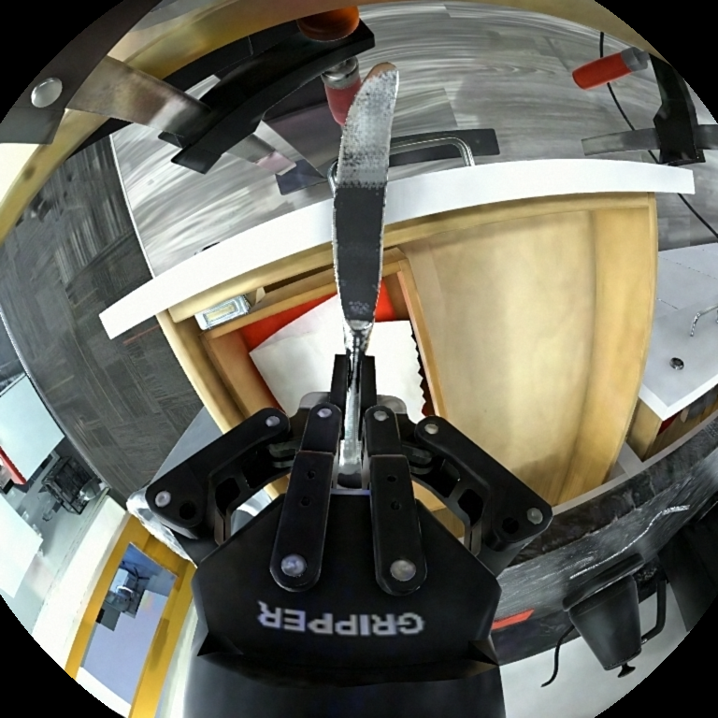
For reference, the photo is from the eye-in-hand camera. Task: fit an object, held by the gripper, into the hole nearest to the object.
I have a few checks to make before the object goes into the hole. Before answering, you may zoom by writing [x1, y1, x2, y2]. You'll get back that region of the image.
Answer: [270, 380, 400, 510]
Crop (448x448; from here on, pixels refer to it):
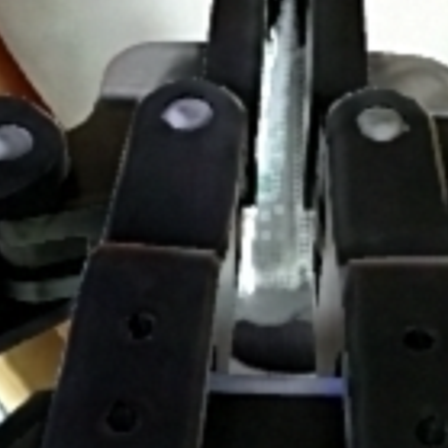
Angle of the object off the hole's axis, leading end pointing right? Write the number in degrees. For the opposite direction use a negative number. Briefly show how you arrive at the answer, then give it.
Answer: Leading end at x=265, y=317
50 mm back along its center line: x=276, y=152
If it were straight, that would be at x=278, y=134
The difference has a component of 0.1 px left
At about 5.8 px/mm, that's 0.1 / 5.8 = 0.0 mm
Its back end leans asin(0.0 / 50) = 0° that way
So: 0
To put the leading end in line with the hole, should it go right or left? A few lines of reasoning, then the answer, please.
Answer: Leading end at x=265, y=317, hole at x=282, y=345
Gap along the axis ≈ 12.2 mm
Pushed straight in, it lands at x=263, y=353
Its miss has a component of 18.2 px left
Scale that way ≈ 4.68 px/mm
Offset = 18.2 / 4.68 = 3.9 mm
So: Right
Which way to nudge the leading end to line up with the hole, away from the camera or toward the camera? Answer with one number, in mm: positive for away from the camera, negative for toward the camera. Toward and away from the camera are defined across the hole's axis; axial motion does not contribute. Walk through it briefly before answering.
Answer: Leading end at x=265, y=317, hole at x=282, y=345
Gap along the axis ≈ 12.2 mm
Pushed straight in, it lands at x=263, y=353
Its miss has a component of 9.6 px toward the camera
Scale that way ≈ 3.53 px/mm
Offset = 9.6 / 3.53 = 2.7 mm
So: 2.7
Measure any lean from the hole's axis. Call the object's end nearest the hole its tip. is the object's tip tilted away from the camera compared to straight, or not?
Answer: yes
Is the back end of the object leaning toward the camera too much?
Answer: Yes
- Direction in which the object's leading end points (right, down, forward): [-0.07, 0.84, 0.55]
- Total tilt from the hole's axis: 5 deg
